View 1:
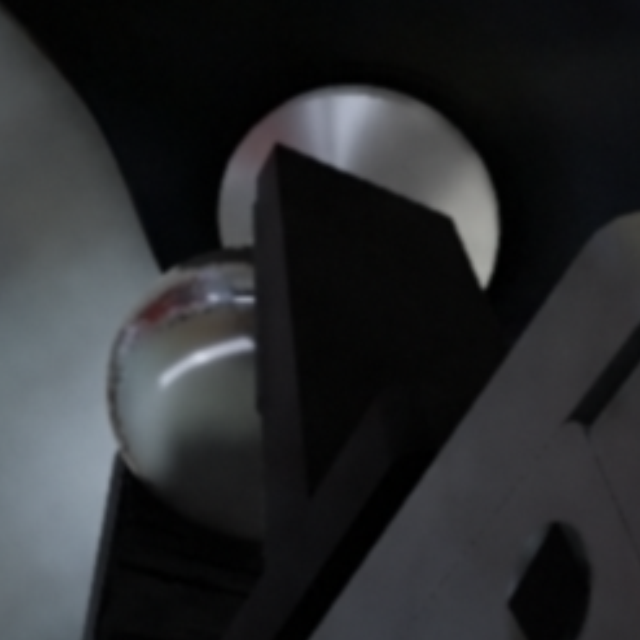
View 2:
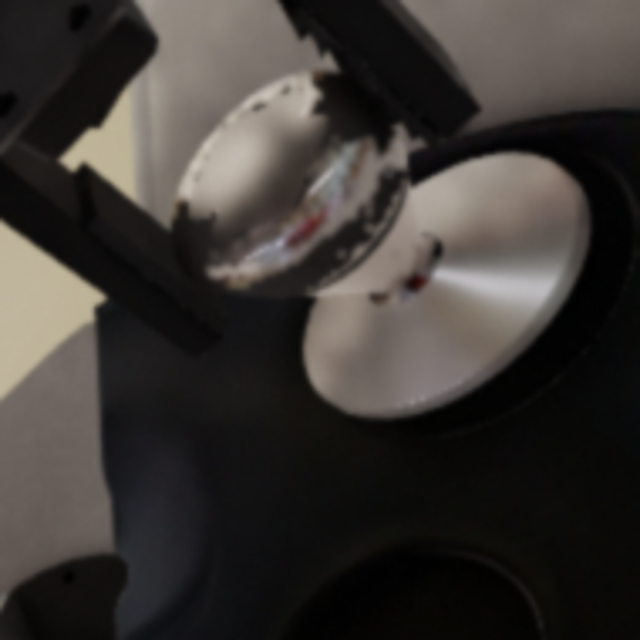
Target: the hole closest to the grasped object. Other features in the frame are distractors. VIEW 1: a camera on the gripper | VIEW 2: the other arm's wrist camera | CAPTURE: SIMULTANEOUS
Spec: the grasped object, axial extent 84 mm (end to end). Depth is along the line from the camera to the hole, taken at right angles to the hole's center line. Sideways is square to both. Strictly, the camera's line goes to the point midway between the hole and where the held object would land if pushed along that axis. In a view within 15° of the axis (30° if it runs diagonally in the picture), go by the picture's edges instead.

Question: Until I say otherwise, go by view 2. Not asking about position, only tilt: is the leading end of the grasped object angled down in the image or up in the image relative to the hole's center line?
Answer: down

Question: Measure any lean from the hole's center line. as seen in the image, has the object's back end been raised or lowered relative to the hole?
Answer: it's been raised.

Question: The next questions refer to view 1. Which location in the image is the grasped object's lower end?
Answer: (360, 222)

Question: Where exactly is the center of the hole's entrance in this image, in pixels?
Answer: (371, 217)

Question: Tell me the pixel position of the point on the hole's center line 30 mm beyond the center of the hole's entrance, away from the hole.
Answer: (327, 242)

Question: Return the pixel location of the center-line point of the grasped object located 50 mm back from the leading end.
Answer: (301, 323)

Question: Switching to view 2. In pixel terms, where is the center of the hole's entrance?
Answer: (462, 297)

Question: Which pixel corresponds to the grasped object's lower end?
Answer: (442, 294)

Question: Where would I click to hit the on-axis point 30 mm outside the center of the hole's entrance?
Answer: (398, 281)

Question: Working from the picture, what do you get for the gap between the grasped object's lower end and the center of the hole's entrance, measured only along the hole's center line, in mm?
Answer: 9.0 mm

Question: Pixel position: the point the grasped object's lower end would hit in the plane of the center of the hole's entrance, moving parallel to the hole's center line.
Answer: (461, 299)

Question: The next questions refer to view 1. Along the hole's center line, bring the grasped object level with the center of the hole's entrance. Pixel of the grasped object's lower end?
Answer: (372, 215)
